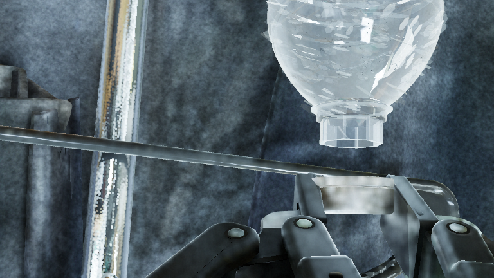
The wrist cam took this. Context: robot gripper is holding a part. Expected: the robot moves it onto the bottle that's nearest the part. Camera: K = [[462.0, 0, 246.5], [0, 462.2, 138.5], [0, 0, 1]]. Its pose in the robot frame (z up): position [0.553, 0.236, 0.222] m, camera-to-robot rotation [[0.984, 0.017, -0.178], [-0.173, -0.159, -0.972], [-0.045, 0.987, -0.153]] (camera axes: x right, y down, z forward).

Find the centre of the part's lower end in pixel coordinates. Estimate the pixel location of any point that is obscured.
(351, 178)
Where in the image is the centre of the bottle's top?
(350, 143)
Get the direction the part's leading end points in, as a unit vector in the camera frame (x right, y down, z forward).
[0.02, -0.99, 0.15]
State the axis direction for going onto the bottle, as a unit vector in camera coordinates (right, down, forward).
[0.04, -0.99, 0.15]
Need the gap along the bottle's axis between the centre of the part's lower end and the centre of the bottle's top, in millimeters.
13.4
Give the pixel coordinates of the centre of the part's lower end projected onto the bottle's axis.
(350, 180)
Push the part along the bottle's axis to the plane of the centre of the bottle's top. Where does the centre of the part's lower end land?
(351, 140)
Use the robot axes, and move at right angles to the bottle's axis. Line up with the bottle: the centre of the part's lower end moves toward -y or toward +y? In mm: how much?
Hard to tell from this view: somewhere between 11.0 mm -y and 0.0 mm. I'd look again from closer, or from another side.
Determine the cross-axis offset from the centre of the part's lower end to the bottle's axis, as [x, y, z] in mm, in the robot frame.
[-0.1, -6.8, 0.0]
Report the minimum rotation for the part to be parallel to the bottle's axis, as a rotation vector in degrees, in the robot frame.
[0, -1, 0]
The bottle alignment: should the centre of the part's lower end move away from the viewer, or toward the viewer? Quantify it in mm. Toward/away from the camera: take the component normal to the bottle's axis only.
Can't tell exactly from this view: somewhere between 5.0 mm away and 15.0 mm away. A closer look or another angle would help.
